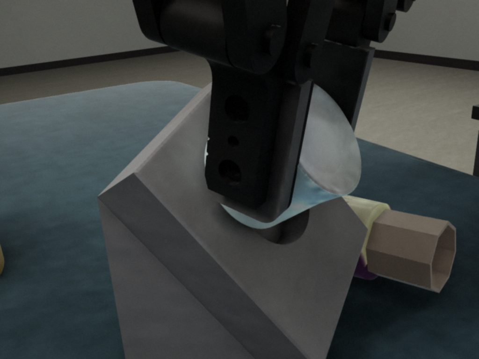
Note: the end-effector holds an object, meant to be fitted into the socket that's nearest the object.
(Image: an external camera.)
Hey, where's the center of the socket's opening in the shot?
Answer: (271, 189)
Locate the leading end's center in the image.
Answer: (247, 175)
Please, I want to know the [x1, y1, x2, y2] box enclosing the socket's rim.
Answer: [229, 137, 309, 244]
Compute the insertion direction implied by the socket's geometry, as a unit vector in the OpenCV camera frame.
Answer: [-0.67, 0.34, 0.66]
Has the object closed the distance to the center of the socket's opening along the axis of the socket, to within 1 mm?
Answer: yes
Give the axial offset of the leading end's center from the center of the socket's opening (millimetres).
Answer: 0
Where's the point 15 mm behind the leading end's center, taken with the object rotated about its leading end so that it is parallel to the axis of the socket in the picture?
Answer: (283, 157)
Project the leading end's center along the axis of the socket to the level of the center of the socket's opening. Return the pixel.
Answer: (247, 175)
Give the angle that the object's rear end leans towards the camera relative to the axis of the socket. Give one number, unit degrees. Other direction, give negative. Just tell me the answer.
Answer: -0.5
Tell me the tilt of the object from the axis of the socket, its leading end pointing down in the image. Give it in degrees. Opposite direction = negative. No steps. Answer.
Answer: +0.8
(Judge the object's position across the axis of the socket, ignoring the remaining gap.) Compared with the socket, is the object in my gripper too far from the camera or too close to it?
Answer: It's too close to the camera.
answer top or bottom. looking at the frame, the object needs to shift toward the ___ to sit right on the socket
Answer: bottom
